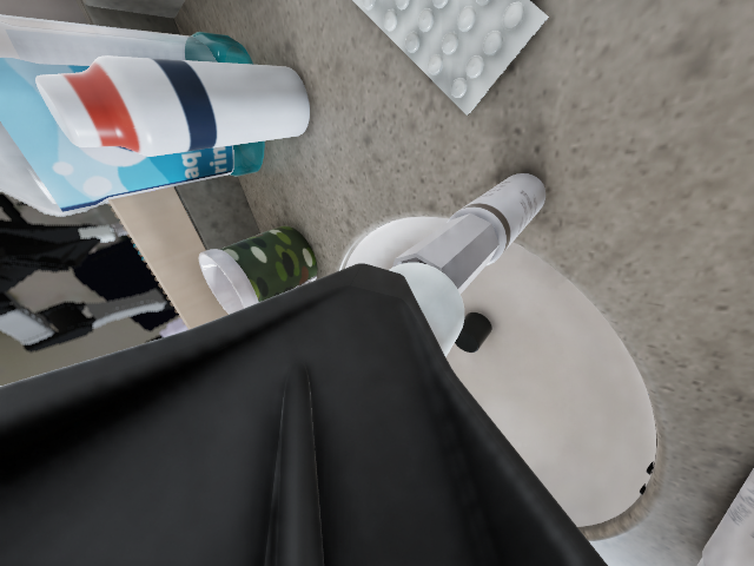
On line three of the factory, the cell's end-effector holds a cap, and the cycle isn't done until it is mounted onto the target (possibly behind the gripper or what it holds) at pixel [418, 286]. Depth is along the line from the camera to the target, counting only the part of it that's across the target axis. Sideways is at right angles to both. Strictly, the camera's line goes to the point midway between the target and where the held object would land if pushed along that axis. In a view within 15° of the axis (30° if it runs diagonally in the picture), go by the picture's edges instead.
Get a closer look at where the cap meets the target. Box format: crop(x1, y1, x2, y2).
crop(350, 230, 500, 380)
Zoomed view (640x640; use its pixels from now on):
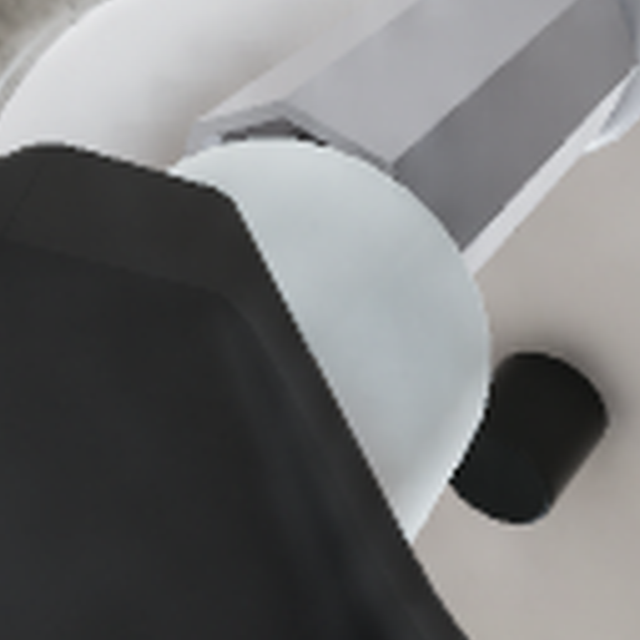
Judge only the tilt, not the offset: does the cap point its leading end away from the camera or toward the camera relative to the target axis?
Away
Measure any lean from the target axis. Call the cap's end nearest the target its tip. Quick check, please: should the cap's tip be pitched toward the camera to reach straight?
Yes
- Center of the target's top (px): (292, 241)
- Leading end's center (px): (300, 319)
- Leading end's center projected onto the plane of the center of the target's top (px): (335, 285)
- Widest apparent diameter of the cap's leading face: 392 px
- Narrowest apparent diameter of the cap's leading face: 319 px
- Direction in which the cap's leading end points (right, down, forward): [0.53, -0.34, 0.78]
